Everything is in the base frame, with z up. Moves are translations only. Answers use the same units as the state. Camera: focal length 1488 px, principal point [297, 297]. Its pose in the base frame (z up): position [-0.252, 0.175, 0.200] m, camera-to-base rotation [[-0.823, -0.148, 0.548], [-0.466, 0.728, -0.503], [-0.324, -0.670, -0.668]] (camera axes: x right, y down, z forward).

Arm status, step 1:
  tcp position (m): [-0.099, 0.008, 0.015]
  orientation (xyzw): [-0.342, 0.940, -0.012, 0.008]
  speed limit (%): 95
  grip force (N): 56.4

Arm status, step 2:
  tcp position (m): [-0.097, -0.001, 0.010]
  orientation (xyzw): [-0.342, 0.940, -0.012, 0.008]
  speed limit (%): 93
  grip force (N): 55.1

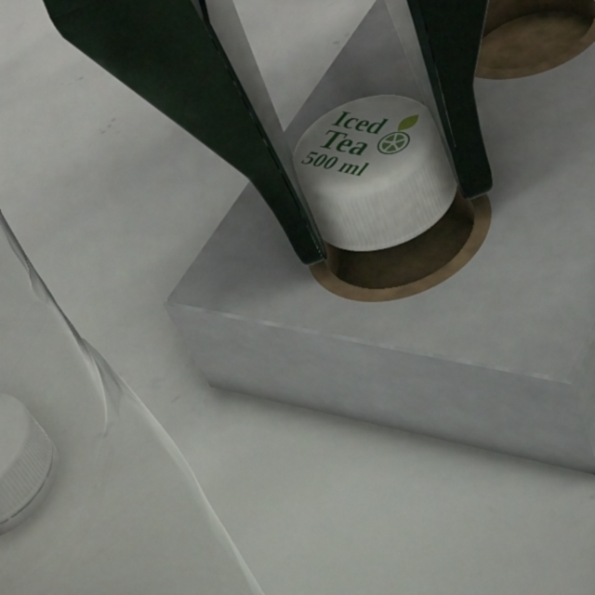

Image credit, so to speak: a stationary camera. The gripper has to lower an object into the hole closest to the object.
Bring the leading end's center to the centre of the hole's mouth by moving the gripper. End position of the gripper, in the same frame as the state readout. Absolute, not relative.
[-0.102, 0.005, 0.007]
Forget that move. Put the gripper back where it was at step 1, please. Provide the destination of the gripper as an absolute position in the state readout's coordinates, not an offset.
[-0.099, 0.008, 0.015]
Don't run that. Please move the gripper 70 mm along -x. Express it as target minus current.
[-0.070, 0.000, 0.000]
